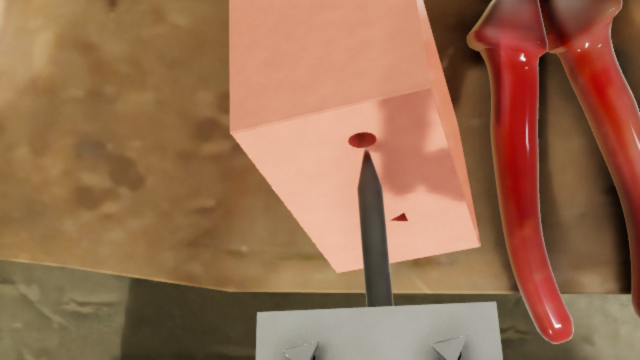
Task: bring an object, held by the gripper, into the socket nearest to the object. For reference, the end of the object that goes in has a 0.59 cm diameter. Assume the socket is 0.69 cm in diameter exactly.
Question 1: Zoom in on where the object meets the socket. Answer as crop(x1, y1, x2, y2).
crop(260, 110, 430, 280)
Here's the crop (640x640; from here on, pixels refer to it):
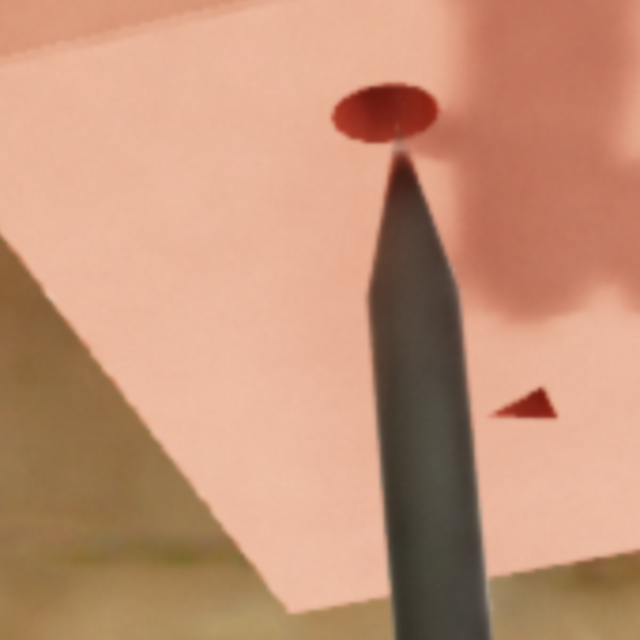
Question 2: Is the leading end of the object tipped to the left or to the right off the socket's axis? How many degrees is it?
right, 1°
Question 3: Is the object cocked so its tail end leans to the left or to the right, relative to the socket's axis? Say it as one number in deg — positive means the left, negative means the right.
1
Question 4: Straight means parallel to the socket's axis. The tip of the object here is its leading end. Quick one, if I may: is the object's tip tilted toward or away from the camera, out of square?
Toward
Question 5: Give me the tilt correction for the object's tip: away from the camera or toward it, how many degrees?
Away from the camera, 10°
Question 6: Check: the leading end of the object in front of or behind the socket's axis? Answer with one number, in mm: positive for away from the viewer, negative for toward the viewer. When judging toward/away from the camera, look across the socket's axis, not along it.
0
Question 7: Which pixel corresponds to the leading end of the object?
[397, 120]
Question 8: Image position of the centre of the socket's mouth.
[385, 113]
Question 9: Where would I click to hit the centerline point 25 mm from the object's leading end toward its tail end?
[432, 494]
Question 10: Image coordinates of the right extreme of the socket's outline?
[439, 107]
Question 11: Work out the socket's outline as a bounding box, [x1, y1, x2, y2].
[332, 83, 438, 142]
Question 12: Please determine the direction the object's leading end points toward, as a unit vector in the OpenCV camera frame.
[-0.07, -0.93, 0.35]
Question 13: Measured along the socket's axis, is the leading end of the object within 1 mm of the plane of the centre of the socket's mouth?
yes
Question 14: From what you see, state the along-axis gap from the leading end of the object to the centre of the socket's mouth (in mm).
0 mm
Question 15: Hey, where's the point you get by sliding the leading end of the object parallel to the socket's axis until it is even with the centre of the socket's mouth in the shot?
[396, 115]
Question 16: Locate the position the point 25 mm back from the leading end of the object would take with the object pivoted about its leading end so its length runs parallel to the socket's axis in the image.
[436, 468]
